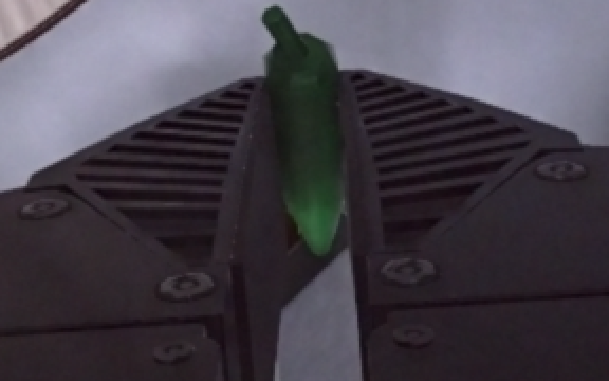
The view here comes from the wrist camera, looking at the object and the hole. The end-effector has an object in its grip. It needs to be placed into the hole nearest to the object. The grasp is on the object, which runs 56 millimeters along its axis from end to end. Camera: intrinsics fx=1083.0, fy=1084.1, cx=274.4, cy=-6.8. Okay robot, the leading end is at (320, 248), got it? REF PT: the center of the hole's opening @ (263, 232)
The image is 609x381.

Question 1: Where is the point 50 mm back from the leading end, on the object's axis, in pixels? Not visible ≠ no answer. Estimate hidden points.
(297, 42)
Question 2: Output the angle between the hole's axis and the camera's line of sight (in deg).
47.5°
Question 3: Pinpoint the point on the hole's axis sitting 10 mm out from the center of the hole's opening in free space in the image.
(258, 187)
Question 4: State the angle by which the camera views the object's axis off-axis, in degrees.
32.5°
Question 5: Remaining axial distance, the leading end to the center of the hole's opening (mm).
1 mm
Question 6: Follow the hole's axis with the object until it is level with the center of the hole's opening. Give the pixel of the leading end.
(321, 252)
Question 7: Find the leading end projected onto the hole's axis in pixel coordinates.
(262, 229)
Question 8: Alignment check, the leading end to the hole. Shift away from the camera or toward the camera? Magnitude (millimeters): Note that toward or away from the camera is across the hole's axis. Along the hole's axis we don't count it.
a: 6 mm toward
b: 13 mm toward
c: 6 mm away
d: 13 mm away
c
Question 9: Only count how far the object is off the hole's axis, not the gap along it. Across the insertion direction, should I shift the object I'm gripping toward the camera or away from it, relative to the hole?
I should shift it away from the camera.
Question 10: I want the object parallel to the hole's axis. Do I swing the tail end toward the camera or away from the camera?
away
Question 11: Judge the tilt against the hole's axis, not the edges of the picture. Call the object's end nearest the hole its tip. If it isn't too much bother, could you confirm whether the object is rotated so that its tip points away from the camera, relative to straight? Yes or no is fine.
Yes
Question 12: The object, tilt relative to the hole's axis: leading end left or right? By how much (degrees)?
right, 1.6°
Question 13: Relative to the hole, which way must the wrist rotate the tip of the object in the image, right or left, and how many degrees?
Left, 1.6 degrees
